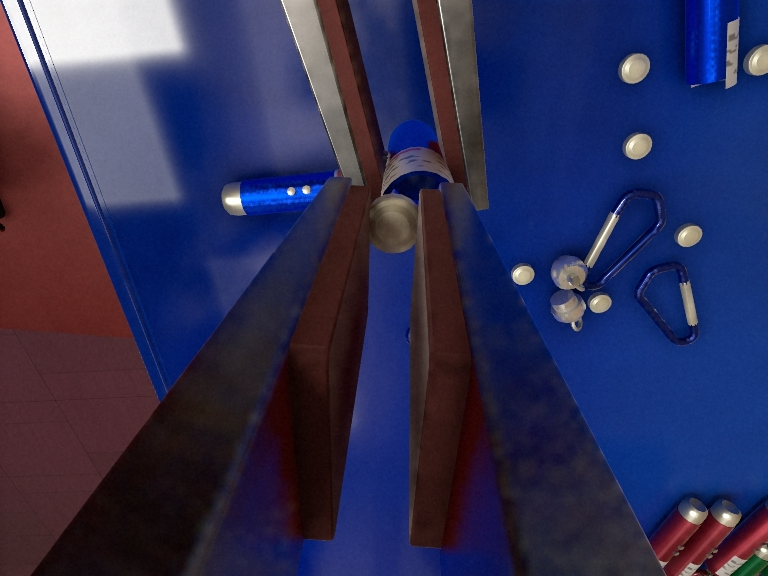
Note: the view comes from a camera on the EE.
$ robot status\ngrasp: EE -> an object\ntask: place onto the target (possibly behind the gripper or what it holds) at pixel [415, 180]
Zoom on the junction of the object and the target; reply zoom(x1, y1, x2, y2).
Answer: zoom(310, 110, 470, 270)
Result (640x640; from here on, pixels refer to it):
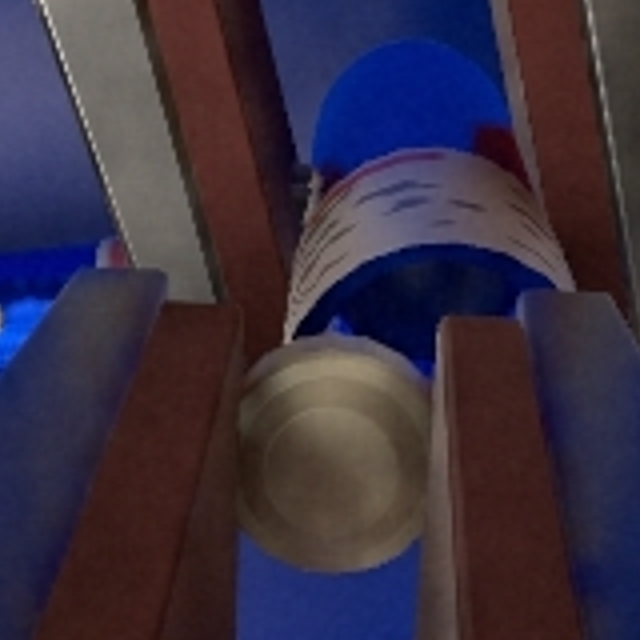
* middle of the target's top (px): (420, 283)
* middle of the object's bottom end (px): (334, 442)
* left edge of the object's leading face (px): (221, 443)
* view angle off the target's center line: 16 deg
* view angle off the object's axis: 18 deg
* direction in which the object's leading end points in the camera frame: [0.05, -0.44, 0.90]
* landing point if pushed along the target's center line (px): (345, 275)
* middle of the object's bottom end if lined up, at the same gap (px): (431, 453)
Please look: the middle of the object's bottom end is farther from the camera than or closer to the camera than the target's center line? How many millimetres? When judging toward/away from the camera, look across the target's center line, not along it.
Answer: 0.5 mm closer
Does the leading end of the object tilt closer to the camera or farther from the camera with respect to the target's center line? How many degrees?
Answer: 3 deg farther
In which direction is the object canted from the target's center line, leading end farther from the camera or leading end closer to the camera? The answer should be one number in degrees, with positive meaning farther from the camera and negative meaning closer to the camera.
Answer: 3
